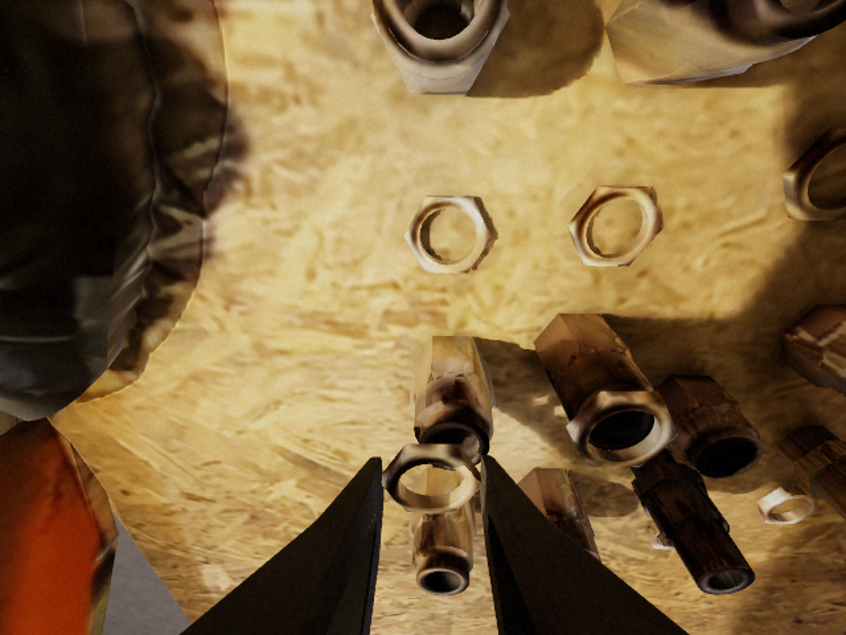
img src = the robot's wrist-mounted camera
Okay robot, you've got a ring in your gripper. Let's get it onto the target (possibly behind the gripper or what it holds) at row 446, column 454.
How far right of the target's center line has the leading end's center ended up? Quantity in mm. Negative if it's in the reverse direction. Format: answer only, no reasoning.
-6.8
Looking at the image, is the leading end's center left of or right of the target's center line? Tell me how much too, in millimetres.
6.8 mm left
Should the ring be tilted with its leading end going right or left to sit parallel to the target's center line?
right
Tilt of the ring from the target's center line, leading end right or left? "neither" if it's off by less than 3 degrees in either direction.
neither
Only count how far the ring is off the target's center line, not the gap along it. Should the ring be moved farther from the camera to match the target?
No
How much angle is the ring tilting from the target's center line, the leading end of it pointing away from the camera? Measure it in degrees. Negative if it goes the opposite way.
-2
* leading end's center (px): x=431, y=474
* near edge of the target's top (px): x=454, y=419
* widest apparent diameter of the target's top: 71 px
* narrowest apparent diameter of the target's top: 51 px
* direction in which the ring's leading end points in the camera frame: [0.01, -0.49, 0.87]
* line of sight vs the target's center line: 47 degrees
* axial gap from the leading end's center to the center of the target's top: 6.8 mm
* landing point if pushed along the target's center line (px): x=432, y=456
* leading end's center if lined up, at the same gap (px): x=455, y=464
